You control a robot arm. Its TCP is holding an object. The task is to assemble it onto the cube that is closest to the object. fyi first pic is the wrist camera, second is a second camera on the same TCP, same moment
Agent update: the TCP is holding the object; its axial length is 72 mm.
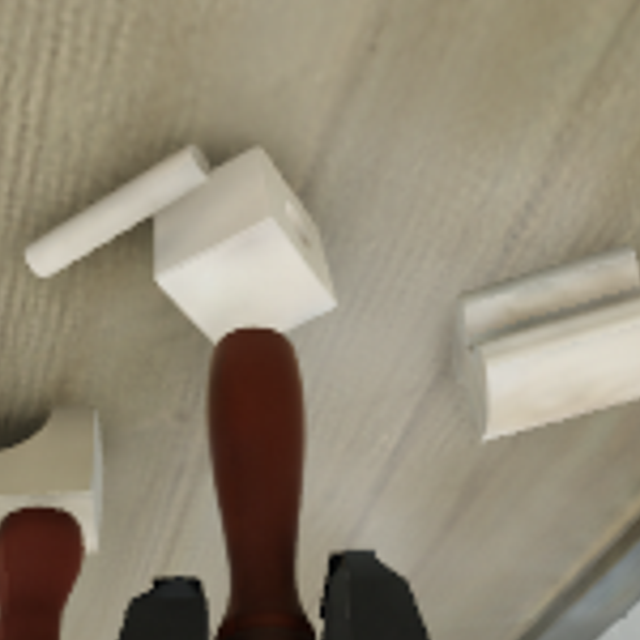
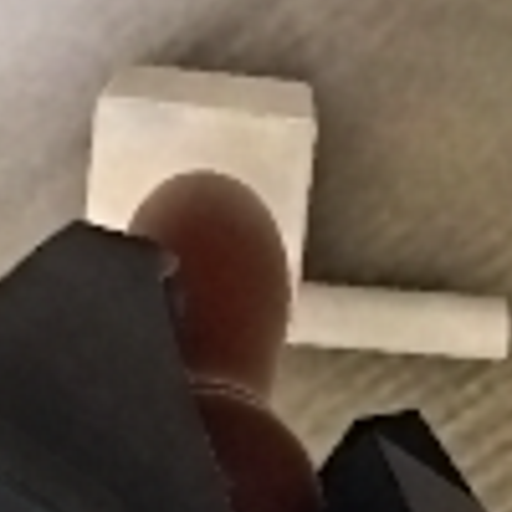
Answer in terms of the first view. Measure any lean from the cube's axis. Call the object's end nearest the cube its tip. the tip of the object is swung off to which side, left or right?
right
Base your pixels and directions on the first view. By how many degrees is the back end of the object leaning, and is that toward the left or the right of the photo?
3°, toward the left.
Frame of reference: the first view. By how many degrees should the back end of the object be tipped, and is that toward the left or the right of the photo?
3°, toward the right.
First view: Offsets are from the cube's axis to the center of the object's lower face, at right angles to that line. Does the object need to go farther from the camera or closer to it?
Closer to the camera, by 3.1 mm.
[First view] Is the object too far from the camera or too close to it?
Too far from the camera, by 3.1 mm.
